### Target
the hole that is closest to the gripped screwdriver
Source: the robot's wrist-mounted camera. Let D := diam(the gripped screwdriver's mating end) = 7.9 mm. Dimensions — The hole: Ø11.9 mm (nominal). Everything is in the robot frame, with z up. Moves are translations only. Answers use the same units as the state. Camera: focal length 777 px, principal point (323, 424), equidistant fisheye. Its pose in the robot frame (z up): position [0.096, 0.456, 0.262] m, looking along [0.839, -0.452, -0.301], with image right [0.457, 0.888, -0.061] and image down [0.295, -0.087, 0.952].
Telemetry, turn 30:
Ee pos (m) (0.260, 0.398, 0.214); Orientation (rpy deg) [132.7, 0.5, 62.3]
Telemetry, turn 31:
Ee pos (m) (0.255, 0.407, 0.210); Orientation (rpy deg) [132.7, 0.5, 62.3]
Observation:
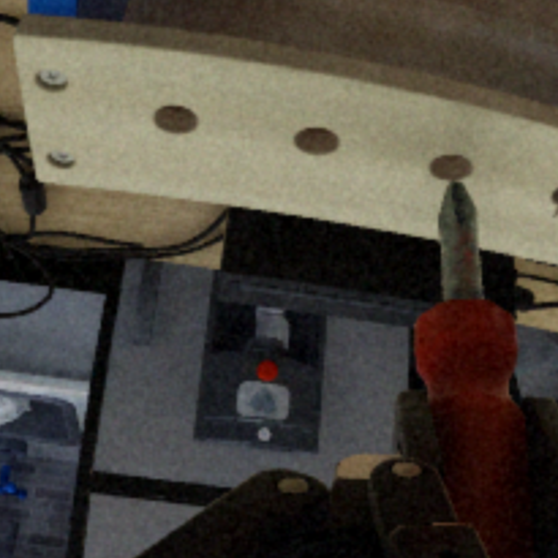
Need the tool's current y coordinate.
0.407 m
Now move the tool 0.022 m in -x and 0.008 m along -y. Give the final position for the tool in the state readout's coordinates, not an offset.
(0.233, 0.399, 0.210)
